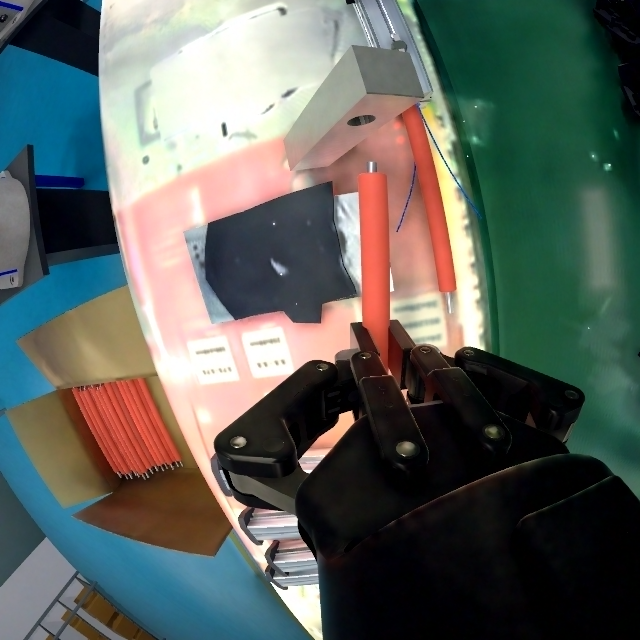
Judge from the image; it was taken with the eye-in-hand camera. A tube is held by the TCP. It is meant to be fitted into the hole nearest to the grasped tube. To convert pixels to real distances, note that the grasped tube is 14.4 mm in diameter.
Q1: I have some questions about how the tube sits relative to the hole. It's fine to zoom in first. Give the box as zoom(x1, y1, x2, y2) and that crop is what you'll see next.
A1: zoom(260, 60, 490, 290)
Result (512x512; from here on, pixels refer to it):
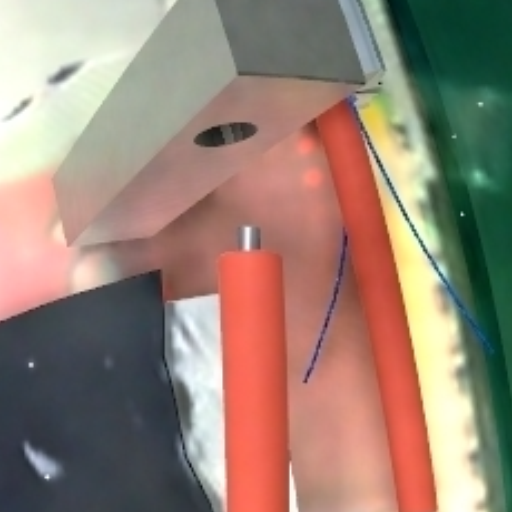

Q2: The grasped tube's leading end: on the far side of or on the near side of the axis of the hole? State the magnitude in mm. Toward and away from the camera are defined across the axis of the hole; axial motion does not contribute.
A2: Near side, 3.7 mm

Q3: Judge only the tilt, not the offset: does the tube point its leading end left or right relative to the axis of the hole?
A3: Right

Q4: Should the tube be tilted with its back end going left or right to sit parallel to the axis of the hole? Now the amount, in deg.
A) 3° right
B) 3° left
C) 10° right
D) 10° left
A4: C
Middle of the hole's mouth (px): (225,135)
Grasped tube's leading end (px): (248,227)
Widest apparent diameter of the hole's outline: 65 px
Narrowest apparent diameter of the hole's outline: 21 px
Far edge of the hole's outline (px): (228,144)
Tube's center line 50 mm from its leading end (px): (256,445)
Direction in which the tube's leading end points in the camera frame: [-0.05, -0.96, -0.28]
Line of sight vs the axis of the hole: 70°
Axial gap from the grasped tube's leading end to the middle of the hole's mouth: 24.4 mm
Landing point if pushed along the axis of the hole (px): (223,130)
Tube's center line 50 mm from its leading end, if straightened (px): (294,442)
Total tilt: 10°
